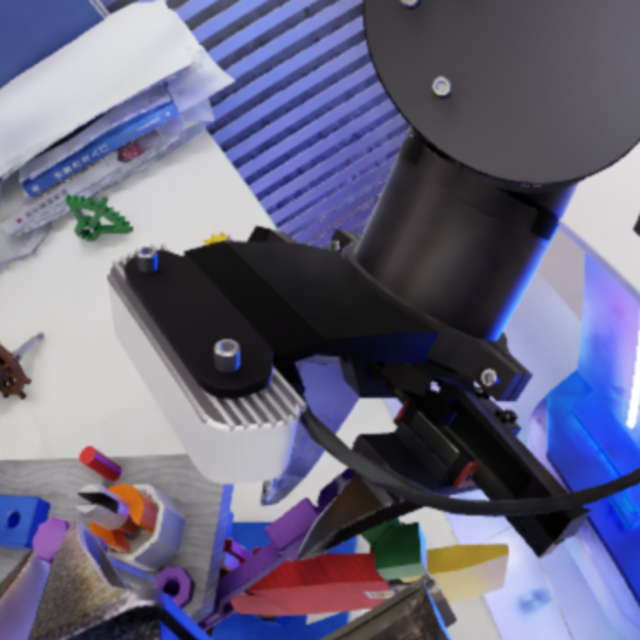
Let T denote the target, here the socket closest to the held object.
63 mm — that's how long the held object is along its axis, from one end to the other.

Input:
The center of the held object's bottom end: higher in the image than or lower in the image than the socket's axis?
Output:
lower
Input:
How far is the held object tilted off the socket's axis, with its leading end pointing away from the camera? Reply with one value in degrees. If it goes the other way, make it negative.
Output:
1
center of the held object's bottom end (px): [151, 583]
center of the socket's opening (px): [170, 588]
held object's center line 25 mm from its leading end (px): [116, 568]
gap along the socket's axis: 15.9 mm
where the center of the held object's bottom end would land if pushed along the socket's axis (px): [171, 592]
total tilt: 2 degrees
